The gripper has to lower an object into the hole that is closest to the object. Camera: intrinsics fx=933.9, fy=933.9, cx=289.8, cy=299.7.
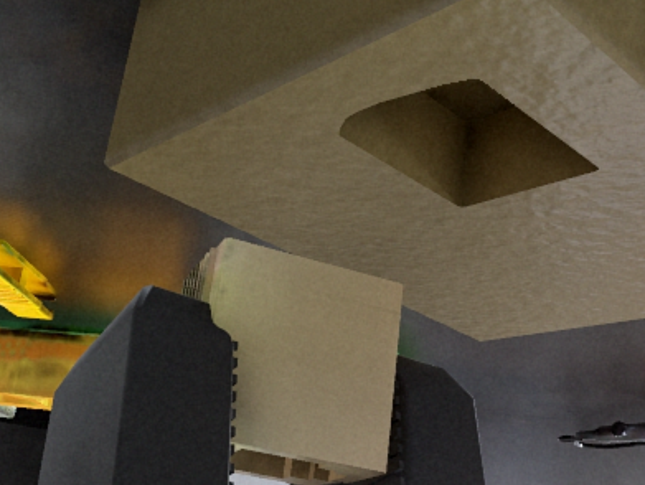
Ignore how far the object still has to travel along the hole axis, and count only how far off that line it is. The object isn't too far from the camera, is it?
Yes, it is.
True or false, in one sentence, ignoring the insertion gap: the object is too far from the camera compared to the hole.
True, it is too far from the camera.
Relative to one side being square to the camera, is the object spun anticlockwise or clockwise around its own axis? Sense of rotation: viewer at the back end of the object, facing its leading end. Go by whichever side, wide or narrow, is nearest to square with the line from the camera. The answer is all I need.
clockwise
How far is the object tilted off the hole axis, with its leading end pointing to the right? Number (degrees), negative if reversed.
-1
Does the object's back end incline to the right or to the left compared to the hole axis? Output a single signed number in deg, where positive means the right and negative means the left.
1
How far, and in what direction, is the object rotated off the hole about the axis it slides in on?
21 degrees counterclockwise
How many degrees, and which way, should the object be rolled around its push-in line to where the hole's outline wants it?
21° clockwise.
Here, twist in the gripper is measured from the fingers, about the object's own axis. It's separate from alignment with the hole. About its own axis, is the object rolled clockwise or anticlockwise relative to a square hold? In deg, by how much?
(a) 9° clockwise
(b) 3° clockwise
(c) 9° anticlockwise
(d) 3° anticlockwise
c
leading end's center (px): (286,284)
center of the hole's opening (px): (462,147)
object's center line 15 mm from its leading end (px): (263,454)
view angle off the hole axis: 61°
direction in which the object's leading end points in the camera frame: [0.12, -0.93, 0.34]
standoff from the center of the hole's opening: 12.9 mm
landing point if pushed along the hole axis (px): (306,152)
